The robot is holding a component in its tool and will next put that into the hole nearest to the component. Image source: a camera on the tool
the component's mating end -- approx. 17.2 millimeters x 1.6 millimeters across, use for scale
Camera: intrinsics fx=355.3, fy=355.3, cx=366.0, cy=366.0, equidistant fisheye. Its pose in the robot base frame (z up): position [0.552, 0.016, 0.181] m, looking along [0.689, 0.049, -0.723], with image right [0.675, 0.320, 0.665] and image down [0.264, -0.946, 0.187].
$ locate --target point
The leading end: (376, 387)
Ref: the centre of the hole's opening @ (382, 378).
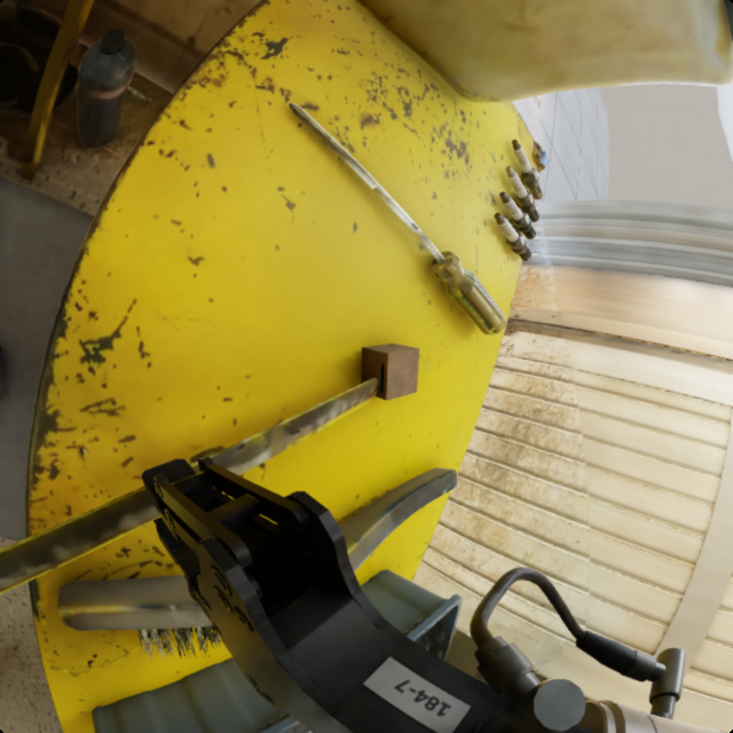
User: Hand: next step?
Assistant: Tilt the component's tail end 8° up in the image and 13° away from the camera, pivoting on its leading end. Twist it 11° counterclockwise, as seen from its tail end. Move the component 5 mm up in the image and 5 mm towards the camera. Then push it straight in.
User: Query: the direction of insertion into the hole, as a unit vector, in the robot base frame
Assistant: [0.92, 0.40, 0.00]
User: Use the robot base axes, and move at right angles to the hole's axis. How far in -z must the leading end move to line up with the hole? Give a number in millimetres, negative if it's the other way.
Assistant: -3
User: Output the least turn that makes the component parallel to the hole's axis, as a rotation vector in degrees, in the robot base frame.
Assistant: [6, -14, -3]
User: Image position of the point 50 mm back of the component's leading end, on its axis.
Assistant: (329, 412)
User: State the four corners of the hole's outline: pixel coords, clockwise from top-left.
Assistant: (381, 364), (384, 365), (383, 392), (380, 391)
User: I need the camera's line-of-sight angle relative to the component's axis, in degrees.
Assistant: 36°
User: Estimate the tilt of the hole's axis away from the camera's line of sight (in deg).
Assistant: 47°
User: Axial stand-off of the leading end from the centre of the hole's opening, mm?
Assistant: 2 mm
